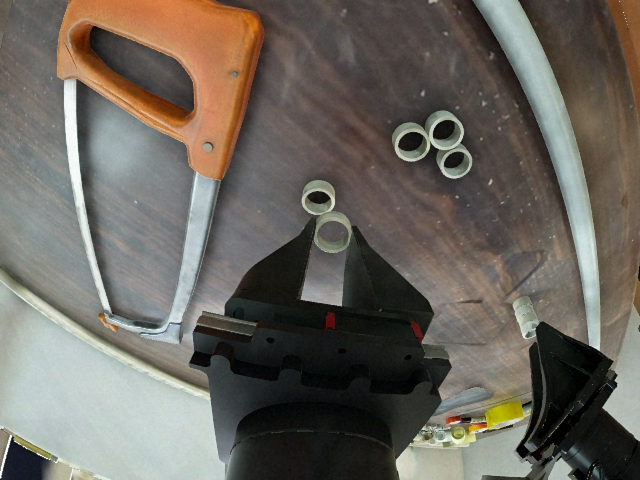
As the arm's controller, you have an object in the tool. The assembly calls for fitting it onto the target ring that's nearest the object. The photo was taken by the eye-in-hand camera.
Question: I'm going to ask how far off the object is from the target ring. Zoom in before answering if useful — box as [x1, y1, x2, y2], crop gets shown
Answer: [280, 170, 380, 270]
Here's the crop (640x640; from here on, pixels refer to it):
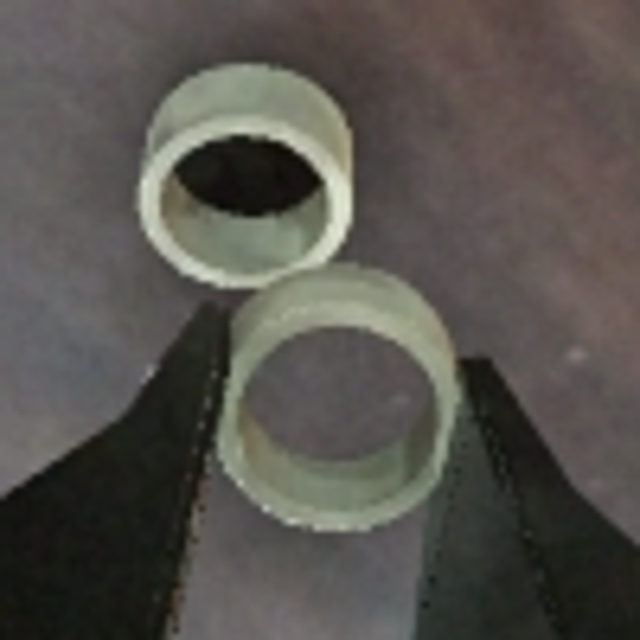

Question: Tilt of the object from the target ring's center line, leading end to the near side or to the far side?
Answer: far side

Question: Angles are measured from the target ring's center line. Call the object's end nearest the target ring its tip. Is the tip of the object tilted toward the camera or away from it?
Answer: away
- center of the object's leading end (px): (336, 374)
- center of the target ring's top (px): (245, 206)
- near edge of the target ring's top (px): (248, 116)
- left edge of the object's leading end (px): (217, 369)
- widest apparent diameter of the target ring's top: 214 px
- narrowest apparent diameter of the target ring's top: 171 px
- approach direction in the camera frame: [0.04, -0.68, 0.73]
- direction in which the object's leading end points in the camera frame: [0.02, -0.41, 0.91]
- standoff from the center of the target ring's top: 25.1 mm
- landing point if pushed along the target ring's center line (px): (339, 209)
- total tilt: 18°
